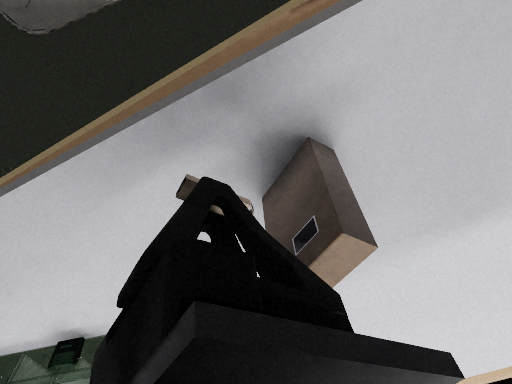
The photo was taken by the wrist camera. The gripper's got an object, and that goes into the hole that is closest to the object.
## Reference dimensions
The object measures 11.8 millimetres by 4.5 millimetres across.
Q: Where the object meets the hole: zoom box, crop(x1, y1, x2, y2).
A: crop(130, 100, 330, 300)
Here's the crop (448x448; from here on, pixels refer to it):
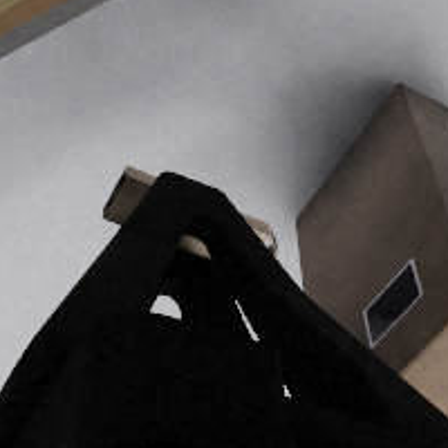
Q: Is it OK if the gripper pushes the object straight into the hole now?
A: Not yet. Turn the object 6° clockwise, as seen from its rear end. Move the object 10.4 mm toward the viewer. Then push it straight in.
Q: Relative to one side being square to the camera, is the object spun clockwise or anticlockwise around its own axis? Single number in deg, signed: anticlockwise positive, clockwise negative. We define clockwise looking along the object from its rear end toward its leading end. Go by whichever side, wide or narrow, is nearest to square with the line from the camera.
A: -32
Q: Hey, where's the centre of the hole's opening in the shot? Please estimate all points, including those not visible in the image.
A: (391, 303)
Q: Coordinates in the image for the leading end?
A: (271, 254)
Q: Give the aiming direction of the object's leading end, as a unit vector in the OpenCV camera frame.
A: [0.85, 0.37, 0.37]
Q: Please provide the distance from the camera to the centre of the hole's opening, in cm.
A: 17.2 cm
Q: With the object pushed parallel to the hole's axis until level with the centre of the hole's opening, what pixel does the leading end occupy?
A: (370, 293)
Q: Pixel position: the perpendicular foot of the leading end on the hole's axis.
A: (288, 263)
